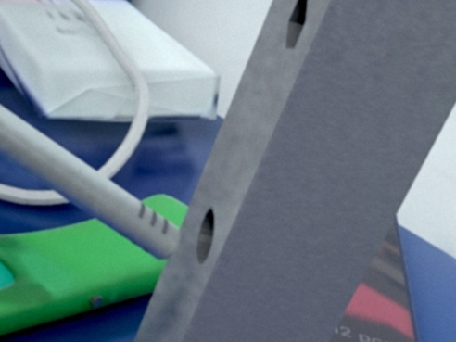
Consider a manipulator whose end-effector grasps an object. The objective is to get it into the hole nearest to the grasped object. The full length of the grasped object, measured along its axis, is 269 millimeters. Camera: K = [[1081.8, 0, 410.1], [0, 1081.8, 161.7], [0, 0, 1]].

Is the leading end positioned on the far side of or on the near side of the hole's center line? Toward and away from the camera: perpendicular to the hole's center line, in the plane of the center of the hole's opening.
Near side

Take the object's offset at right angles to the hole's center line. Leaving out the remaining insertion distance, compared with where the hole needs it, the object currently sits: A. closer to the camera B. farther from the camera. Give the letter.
A

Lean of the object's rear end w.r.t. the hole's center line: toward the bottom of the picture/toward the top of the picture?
Up

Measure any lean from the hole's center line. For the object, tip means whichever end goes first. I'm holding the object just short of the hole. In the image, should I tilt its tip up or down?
Up

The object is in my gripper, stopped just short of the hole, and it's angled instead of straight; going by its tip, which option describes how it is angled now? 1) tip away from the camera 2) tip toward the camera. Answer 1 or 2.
1

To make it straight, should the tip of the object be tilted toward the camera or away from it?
The tip should be tilted 13° toward the camera.
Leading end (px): [172, 246]
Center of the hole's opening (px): [205, 236]
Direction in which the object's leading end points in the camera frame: [0.67, 0.54, 0.51]
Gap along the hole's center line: 6.1 mm
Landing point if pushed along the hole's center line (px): [204, 253]
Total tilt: 24 degrees
